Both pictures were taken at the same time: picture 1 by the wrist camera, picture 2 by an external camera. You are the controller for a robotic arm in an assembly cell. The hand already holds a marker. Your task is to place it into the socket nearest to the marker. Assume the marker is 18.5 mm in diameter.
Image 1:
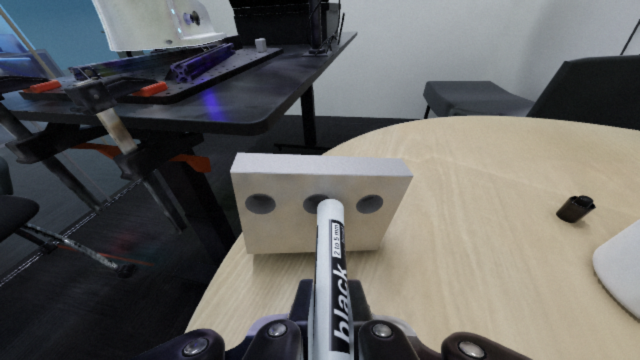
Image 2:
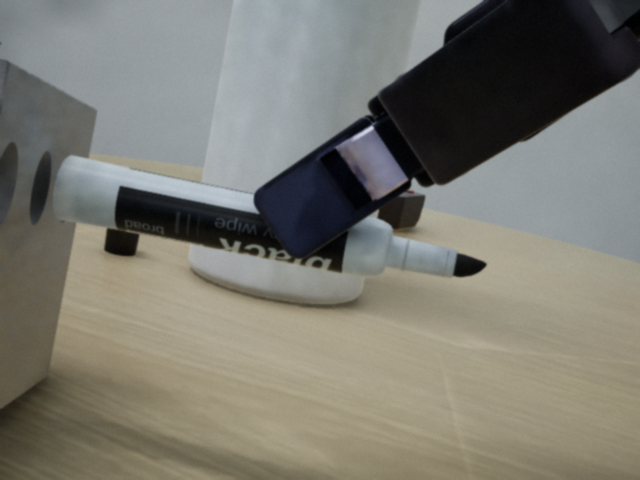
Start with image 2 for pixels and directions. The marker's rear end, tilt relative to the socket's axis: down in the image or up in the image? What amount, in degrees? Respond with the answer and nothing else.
0 degrees
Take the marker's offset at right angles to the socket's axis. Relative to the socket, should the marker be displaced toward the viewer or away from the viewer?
Toward the viewer
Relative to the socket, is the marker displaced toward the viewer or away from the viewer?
Away from the viewer
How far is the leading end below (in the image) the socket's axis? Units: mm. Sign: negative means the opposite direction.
-1
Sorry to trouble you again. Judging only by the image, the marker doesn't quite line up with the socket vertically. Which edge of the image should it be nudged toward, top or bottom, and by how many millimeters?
Bottom, 1 mm
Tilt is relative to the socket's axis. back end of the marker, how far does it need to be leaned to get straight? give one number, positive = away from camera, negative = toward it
+8°
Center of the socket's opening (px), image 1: (317, 204)
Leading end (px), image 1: (330, 207)
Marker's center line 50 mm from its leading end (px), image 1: (330, 278)
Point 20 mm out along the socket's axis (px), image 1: (320, 226)
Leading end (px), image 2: (64, 187)
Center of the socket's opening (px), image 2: (40, 188)
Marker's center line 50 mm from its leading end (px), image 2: (236, 221)
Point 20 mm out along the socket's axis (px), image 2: (113, 202)
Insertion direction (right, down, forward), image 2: [-0.98, -0.19, -0.04]
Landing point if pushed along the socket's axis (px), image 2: (48, 184)
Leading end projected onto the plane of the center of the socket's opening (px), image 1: (329, 203)
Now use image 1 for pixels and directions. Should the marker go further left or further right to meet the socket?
left
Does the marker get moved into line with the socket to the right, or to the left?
left
